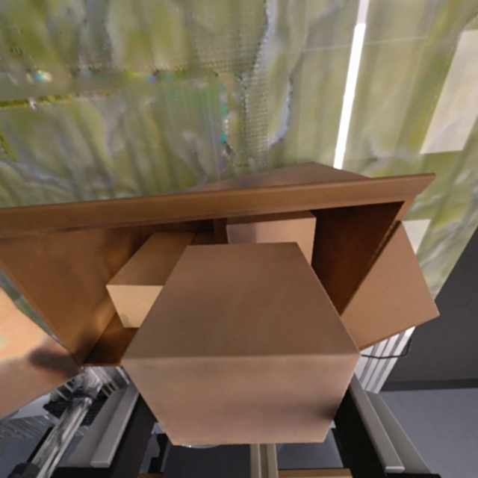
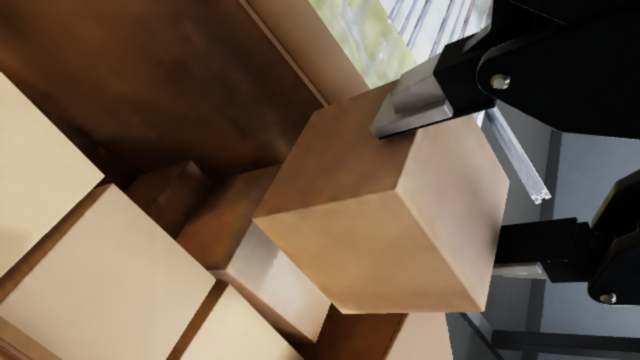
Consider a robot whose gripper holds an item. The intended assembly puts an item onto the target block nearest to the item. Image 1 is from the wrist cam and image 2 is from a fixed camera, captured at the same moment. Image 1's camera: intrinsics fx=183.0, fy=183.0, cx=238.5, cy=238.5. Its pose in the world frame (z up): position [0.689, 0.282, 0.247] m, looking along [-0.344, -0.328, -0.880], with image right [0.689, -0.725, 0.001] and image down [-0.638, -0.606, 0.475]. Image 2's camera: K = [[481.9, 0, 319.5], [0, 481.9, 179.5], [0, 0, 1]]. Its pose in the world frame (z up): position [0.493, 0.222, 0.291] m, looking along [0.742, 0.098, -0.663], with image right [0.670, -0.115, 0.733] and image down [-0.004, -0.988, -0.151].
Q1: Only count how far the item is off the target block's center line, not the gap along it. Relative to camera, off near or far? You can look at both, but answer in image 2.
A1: Far
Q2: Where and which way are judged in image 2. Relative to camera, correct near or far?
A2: Near
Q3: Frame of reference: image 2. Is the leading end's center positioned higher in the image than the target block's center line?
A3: no
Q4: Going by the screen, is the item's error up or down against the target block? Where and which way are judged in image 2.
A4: The error is down on the screen.
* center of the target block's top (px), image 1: (223, 228)
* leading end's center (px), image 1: (243, 284)
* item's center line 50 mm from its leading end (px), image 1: (247, 384)
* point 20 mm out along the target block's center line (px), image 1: (222, 237)
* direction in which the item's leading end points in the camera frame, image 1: [0.00, -0.47, 0.88]
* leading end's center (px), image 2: (327, 210)
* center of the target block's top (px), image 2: (173, 210)
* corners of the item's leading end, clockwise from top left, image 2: (313, 110), (385, 206), (342, 314), (248, 217)
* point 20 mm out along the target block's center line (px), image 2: (196, 205)
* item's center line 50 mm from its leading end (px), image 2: (442, 193)
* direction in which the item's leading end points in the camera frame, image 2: [-0.74, 0.15, 0.66]
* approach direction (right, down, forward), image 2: [-0.73, 0.15, 0.66]
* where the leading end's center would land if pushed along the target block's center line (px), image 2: (202, 229)
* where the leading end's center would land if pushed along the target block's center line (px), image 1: (241, 224)
